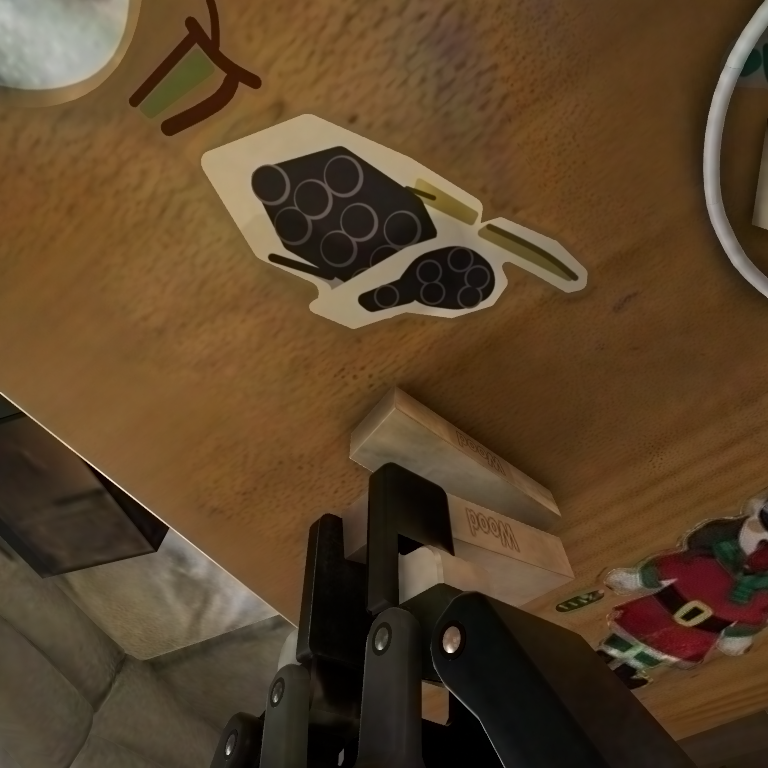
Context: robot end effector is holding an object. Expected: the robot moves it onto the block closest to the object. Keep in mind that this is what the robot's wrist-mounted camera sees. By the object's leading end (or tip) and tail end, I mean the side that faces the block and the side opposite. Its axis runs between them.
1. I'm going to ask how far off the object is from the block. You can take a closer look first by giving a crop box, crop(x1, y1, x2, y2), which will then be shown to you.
crop(310, 350, 680, 720)
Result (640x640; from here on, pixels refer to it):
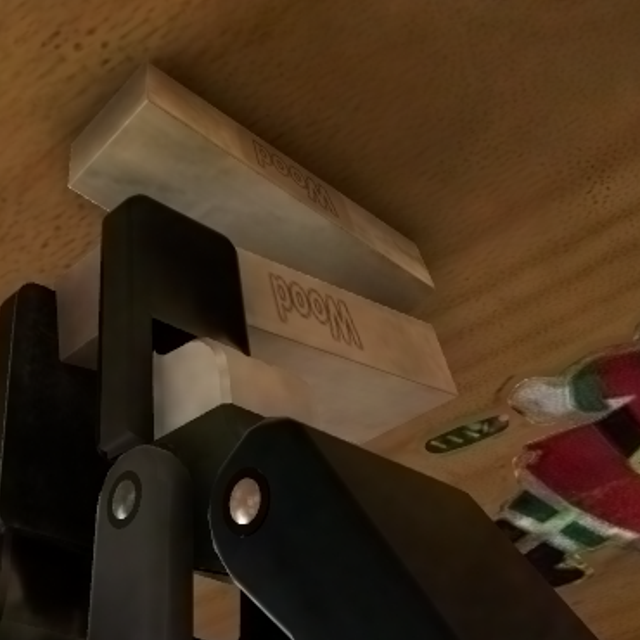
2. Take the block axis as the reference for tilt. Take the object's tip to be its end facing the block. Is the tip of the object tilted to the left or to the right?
The tip is tilted to the left.
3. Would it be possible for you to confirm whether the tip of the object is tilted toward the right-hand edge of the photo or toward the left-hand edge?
It is tilted toward the left-hand edge.
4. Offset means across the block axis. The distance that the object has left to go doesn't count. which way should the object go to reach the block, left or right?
right
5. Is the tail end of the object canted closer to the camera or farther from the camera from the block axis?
farther
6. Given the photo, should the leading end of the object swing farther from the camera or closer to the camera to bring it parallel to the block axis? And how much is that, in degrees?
farther, 18°
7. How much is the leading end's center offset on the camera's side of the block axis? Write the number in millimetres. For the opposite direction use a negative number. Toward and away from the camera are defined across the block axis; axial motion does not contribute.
-2.6
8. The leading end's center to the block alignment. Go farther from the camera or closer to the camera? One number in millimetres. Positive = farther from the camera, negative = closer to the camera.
-2.6
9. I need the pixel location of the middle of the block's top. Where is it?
(259, 241)
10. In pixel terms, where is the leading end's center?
(257, 304)
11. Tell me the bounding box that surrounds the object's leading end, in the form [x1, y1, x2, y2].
[51, 208, 432, 374]
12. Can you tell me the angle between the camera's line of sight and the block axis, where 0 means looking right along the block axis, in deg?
41°
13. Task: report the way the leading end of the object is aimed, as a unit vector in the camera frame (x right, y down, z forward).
[-0.11, -0.71, 0.70]
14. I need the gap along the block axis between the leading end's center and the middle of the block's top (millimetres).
13.9 mm
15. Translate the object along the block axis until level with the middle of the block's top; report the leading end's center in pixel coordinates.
(247, 253)
